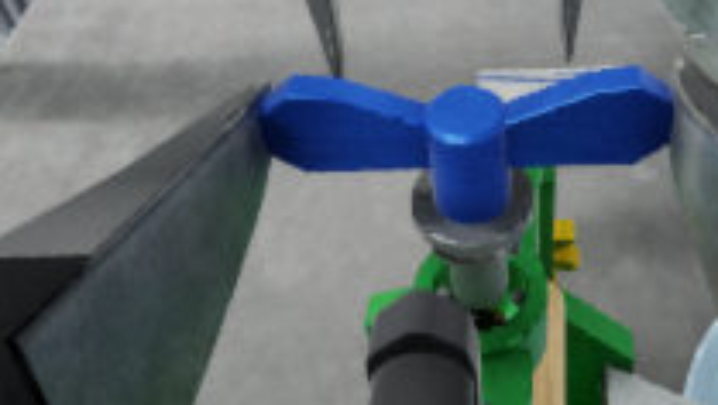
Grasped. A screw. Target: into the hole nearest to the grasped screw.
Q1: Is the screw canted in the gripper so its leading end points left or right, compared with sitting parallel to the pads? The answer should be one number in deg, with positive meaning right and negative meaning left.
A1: +1

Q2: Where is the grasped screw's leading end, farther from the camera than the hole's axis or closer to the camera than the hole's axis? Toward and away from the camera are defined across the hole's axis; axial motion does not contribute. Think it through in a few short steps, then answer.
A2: Leading end at [480, 287], hole at [480, 286]
Gap along the axis ≈ 2.7 mm
Pushed straight in, it lands at [480, 294]
Its miss has a component of 8.1 px closer to the camera
Scale that way ≈ 4.06 px/mm
Offset = 8.1 / 4.06 = 2.0 mm
So: closer

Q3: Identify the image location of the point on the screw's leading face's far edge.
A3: [478, 264]

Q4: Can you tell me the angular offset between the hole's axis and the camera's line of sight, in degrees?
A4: 33

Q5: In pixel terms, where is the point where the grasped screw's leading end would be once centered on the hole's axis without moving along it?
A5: [479, 279]
